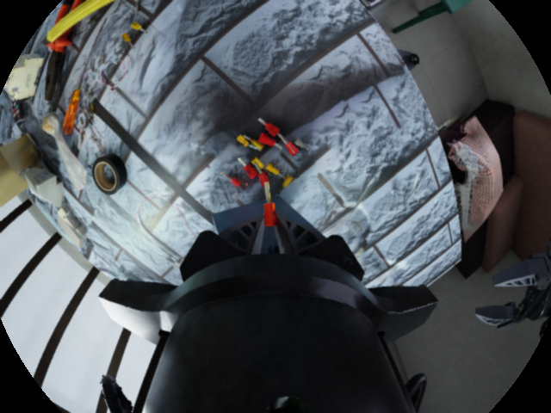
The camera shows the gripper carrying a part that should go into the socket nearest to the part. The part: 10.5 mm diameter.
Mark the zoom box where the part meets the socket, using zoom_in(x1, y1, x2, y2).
zoom_in(240, 170, 350, 280)
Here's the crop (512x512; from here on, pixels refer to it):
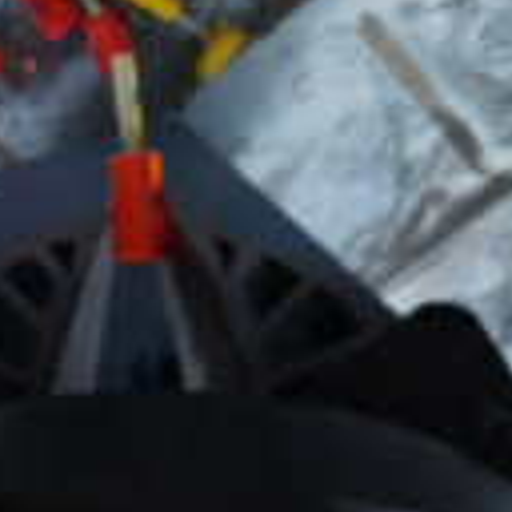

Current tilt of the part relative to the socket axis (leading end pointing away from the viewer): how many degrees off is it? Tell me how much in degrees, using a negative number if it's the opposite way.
-24

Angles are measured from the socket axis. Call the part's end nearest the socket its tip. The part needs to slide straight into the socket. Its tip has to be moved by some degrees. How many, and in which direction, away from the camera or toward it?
24 degrees, away from the camera.

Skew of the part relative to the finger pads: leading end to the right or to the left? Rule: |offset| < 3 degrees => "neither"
Right

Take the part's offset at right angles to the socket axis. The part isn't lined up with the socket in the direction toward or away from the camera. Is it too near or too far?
Too near

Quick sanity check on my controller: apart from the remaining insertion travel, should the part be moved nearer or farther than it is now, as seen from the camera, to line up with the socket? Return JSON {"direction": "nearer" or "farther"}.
{"direction": "farther"}

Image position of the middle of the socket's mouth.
[156, 373]

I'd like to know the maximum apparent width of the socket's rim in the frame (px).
64 px

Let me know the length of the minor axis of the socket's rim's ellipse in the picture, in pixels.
42 px

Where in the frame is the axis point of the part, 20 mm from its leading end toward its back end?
[132, 132]

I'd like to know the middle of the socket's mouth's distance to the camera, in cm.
17.5 cm

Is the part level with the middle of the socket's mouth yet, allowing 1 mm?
No

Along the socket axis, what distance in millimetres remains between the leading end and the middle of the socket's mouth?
28 mm

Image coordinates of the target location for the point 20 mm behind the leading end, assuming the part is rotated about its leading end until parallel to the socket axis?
[132, 146]

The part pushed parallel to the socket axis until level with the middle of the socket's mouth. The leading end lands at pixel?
[157, 383]

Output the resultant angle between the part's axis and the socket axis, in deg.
24 degrees
